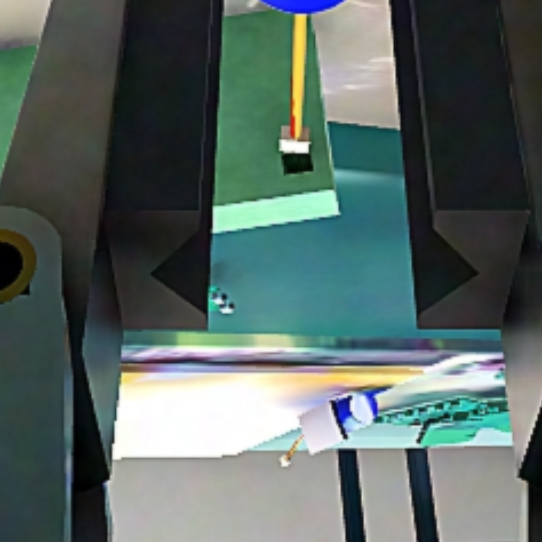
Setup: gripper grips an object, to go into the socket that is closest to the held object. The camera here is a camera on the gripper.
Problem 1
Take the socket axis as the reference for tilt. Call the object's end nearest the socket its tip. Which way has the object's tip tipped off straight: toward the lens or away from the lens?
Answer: Away from the lens, by 3°.
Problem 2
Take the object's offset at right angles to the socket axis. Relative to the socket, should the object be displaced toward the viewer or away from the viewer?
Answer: Away from the viewer
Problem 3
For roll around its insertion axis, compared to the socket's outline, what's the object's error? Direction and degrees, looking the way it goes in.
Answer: Clockwise 10°
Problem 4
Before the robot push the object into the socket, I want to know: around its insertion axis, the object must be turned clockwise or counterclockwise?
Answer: Counterclockwise
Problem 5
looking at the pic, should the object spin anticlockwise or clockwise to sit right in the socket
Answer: anticlockwise
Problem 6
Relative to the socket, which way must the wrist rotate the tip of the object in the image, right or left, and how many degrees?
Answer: Right, 6 degrees
